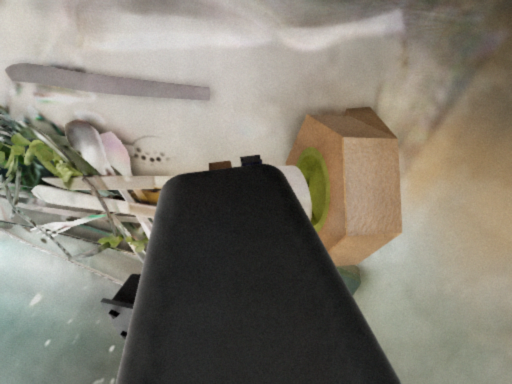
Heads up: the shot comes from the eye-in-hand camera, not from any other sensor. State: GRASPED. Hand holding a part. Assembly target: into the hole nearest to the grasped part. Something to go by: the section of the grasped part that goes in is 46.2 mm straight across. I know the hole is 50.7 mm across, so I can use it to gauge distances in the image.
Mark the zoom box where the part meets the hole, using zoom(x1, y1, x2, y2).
zoom(220, 120, 370, 270)
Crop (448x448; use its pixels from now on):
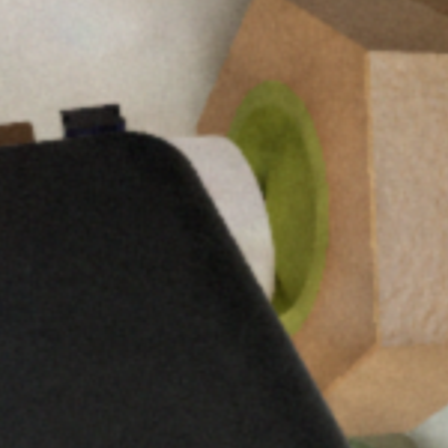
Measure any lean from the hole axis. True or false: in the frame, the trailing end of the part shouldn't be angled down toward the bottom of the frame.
True
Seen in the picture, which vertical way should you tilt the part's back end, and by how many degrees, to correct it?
Up, 10°
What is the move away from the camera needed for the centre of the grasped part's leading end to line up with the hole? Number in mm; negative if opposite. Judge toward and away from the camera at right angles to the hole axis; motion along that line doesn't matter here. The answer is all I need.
3
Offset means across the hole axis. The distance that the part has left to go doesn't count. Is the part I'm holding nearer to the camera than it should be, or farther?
It's nearer than it should be.
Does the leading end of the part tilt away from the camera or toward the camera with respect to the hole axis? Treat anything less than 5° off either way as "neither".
neither
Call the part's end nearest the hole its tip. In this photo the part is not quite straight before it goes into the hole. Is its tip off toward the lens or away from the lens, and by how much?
Toward the lens, 2°
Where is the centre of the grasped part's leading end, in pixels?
[235, 228]
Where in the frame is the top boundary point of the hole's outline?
[263, 104]
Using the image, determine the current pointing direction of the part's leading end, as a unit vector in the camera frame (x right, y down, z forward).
[0.96, -0.19, 0.21]
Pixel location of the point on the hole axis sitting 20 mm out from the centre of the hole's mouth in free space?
[185, 212]
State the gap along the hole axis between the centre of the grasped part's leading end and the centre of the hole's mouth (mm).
9
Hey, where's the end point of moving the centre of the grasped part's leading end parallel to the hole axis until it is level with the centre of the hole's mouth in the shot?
[271, 227]
